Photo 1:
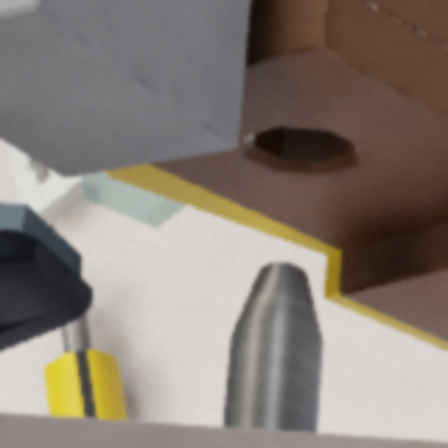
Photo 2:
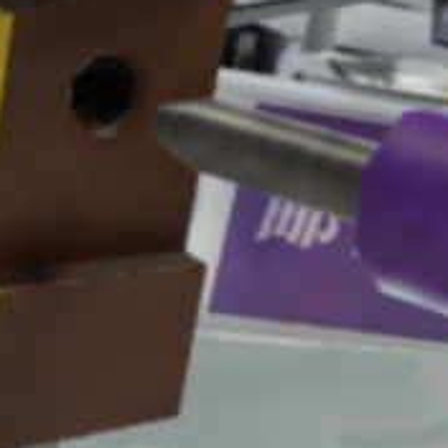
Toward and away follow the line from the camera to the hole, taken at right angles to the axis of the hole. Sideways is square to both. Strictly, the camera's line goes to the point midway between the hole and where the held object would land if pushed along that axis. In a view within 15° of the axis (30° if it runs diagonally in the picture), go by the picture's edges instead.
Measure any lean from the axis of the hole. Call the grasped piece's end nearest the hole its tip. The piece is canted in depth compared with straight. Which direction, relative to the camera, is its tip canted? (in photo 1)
Away from the camera
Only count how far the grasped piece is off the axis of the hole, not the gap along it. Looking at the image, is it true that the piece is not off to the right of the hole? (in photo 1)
Yes
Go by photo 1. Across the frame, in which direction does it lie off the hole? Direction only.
left
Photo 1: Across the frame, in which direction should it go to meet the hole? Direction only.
right
